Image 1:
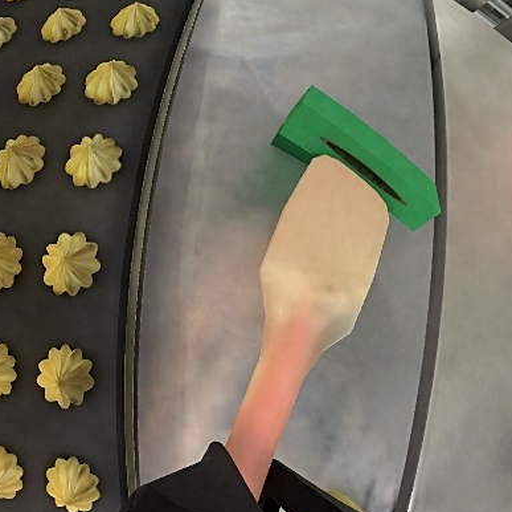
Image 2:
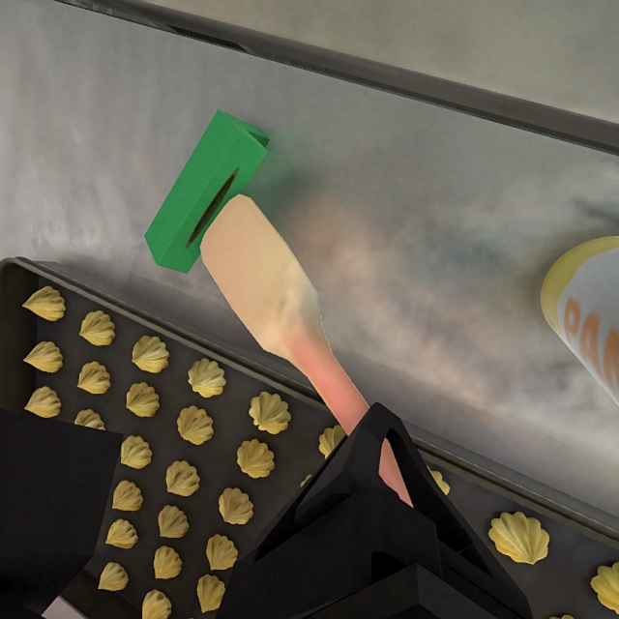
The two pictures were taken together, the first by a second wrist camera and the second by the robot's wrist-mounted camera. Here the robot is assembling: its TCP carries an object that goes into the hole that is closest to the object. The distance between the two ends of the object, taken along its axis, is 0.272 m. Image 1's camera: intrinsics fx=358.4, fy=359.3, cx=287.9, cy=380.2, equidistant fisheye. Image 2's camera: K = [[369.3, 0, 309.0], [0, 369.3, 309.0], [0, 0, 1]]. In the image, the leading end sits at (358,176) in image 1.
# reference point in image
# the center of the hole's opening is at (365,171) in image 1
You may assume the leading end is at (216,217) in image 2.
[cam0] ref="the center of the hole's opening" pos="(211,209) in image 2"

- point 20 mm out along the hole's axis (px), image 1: (364,190)
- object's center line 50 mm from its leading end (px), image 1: (332,240)
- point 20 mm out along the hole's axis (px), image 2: (223,227)
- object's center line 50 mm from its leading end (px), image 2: (257,275)
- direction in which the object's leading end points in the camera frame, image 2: [-0.54, -0.74, 0.40]
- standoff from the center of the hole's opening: 0.004 m
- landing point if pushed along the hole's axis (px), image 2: (214,214)
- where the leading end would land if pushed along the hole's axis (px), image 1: (358,173)
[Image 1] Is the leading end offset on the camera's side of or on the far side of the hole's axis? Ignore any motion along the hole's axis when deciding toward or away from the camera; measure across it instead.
far side
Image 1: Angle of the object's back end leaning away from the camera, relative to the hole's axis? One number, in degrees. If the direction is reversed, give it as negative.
5
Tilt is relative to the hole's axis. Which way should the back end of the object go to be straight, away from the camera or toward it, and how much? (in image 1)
Toward the camera, 5 degrees.
